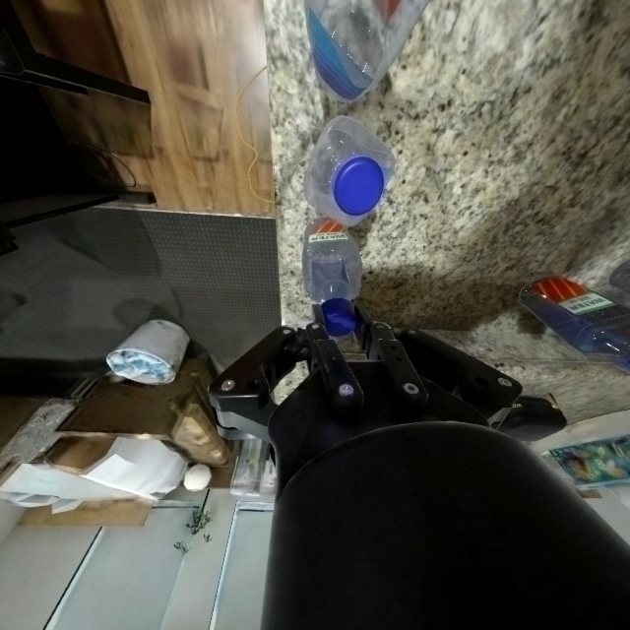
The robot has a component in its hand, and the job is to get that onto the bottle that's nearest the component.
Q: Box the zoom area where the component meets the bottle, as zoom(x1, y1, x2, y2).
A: zoom(270, 250, 370, 350)
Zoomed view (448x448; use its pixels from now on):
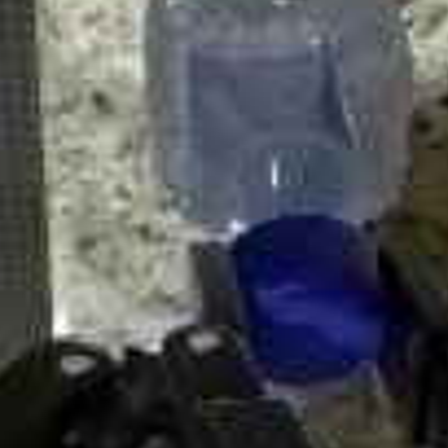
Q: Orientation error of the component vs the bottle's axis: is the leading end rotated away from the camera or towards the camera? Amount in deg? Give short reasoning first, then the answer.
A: Leading end at (295, 273)
10 mm back along its center line: (301, 309)
If it were straight, that would be at (300, 307)
The difference has a component of 2.7 px away from the camera
At about 3.97 px/mm, that's 2.7 / 3.97 = 0.7 mm
Its back end leans asin(0.7 / 10) = 4° that way, so its leading end points towards the camera
Answer: Towards, 4°
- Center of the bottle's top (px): (300, 235)
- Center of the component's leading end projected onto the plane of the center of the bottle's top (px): (290, 237)
